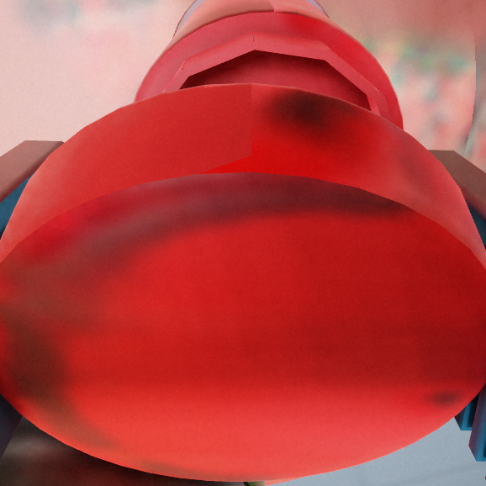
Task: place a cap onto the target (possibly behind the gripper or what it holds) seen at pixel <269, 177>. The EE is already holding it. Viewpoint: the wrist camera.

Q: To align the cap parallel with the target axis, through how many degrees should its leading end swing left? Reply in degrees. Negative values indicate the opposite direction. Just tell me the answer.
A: +2
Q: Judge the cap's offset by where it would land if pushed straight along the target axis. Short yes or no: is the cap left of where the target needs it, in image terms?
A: Yes
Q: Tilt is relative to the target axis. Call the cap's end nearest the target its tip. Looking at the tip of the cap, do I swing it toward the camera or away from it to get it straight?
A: Away
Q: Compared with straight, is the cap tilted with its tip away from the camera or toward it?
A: It's tilted with its tip toward the camera.
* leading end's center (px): x=245, y=275
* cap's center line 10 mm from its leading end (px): x=244, y=356
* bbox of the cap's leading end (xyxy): [16, 78, 468, 392]
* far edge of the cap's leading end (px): x=258, y=393
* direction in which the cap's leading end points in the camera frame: [-0.02, -0.63, 0.78]
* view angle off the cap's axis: 48 deg
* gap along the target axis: 27 mm
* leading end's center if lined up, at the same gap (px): x=282, y=273
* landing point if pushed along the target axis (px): x=244, y=178
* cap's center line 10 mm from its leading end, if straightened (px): x=245, y=336
